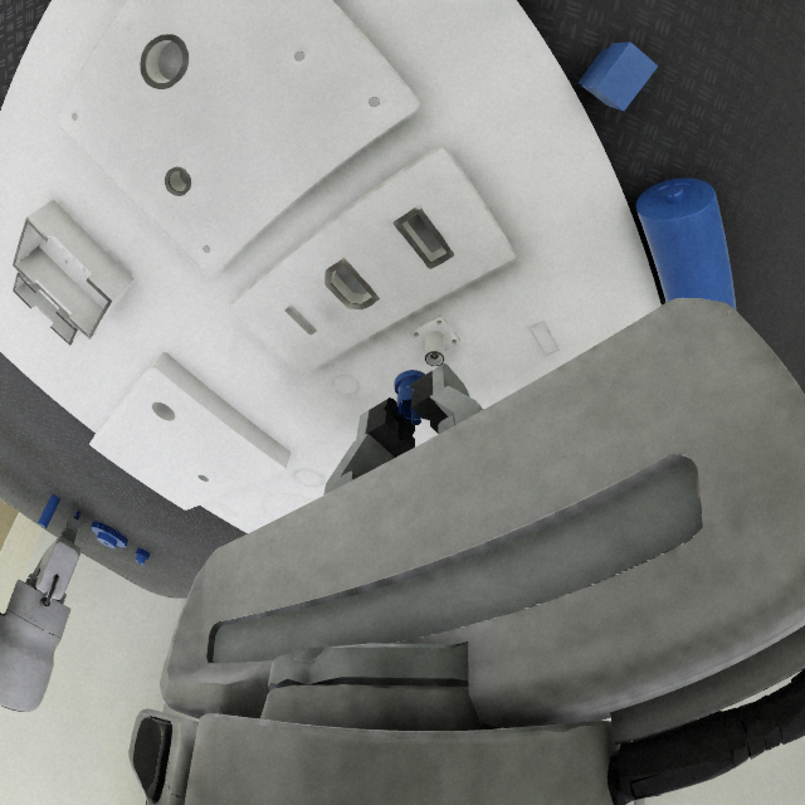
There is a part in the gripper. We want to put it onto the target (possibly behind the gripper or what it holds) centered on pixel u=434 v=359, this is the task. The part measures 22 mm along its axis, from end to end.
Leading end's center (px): [411, 382]
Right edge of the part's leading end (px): [428, 381]
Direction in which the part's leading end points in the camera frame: [-0.07, -0.72, 0.69]
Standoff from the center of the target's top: 10.7 mm
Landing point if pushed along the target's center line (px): [413, 365]
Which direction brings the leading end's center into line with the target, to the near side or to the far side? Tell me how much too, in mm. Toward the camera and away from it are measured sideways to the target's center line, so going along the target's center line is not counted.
Near side, 4.1 mm
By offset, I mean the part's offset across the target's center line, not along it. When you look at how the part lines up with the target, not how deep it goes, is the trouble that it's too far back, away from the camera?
Yes
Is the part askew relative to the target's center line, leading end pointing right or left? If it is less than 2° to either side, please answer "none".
Left
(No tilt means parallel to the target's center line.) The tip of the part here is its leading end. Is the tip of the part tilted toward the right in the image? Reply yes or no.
no
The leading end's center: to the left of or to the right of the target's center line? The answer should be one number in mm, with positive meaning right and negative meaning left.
-9.0
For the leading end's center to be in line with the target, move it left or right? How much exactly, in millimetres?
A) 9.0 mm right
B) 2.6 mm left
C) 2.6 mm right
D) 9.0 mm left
A
